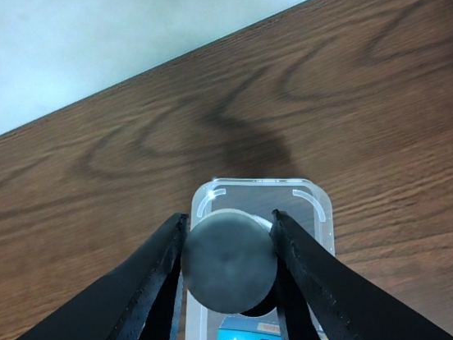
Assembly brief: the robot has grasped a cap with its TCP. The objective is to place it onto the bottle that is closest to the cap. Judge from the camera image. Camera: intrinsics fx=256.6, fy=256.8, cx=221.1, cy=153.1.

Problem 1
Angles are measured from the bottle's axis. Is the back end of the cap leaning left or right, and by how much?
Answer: Right, 8°

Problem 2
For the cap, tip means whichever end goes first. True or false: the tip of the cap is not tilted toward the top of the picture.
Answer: False

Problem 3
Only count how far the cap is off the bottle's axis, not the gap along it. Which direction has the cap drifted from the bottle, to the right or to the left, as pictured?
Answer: It has drifted to the left.

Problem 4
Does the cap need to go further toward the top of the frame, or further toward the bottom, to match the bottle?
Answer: Further toward the bottom

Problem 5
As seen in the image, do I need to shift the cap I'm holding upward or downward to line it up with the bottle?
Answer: downward

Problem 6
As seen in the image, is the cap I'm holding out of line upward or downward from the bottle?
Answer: upward
